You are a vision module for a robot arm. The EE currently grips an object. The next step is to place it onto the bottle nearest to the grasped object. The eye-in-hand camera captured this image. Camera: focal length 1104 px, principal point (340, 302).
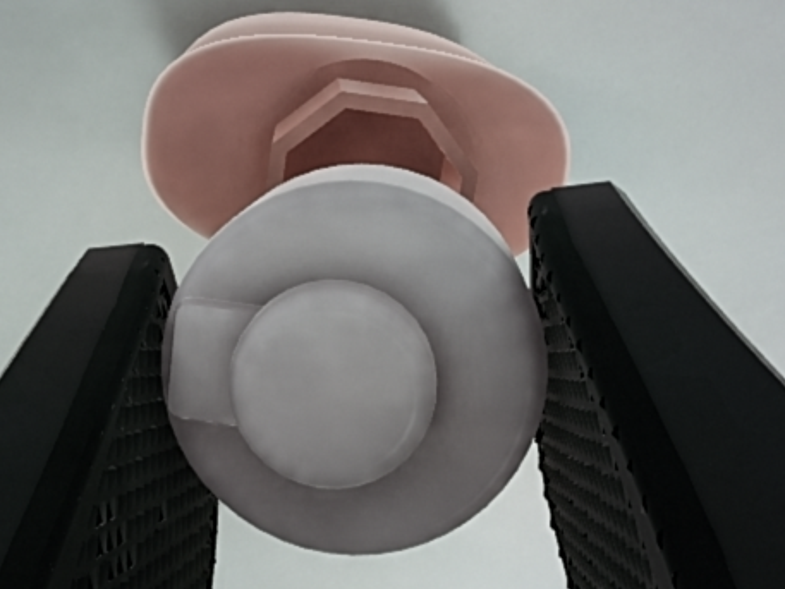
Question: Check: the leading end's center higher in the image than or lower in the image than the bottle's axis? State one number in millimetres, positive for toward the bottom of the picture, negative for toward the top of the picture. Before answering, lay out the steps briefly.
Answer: Leading end at (363, 327), bottle at (370, 200)
Gap along the axis ≈ 17.5 mm
Pushed straight on, it lands at (354, 270)
Its miss has a component of 69.9 px toward the bottom of the picture
Scale that way ≈ 10.66 px/mm
Offset = 69.9 / 10.66 = 6.6 mm
=> 6.6
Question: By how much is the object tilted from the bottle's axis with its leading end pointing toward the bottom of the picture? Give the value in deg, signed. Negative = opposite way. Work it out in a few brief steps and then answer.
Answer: Leading end at (363, 327)
10 mm back along its center line: (355, 361)
If it were straight, that would be at (370, 372)
The difference has a component of 10.9 px toward the top of the picture
At about 13.78 px/mm, that's 10.9 / 13.78 = 0.8 mm
Its rear end leans asin(0.8 / 10) = 5° that way, so its leading end points toward the bottom of the picture
=> 5
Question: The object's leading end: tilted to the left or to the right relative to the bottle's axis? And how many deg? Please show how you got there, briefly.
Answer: Leading end at (363, 327)
10 mm back along its center line: (355, 361)
If it were straight, that would be at (370, 372)
The difference has a component of 15.2 px to the left
At about 14.61 px/mm, that's 15.2 / 14.61 = 1.0 mm
Its rear end leans asin(1.0 / 10) = 6° that way, so its leading end points to the right
=> Right, 6°
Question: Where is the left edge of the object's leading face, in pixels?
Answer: (200, 325)
